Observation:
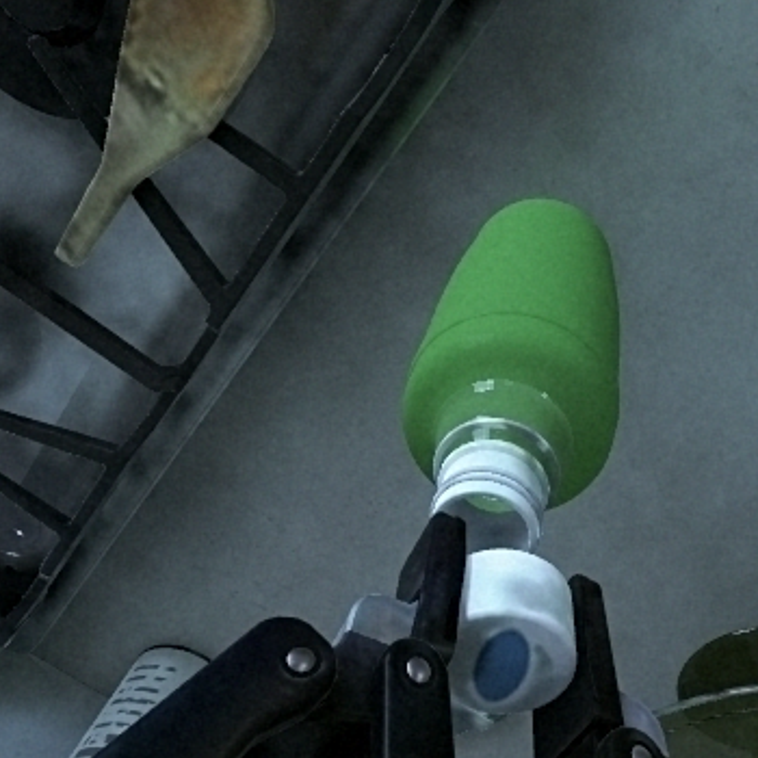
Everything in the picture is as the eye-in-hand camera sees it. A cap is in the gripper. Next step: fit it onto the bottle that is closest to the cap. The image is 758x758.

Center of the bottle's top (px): (482, 535)
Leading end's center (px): (502, 602)
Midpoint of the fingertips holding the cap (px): (499, 575)
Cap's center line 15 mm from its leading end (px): (501, 658)
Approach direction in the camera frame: [0.12, -0.47, 0.87]
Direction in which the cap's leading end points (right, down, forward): [0.02, -0.47, 0.88]
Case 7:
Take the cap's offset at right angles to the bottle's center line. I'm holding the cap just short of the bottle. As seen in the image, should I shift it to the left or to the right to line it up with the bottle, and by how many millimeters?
To the left, 7 mm
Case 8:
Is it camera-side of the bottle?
No.
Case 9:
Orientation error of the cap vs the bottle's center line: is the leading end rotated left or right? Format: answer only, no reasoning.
Left
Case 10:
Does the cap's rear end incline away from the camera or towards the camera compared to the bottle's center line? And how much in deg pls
Towards, 1°
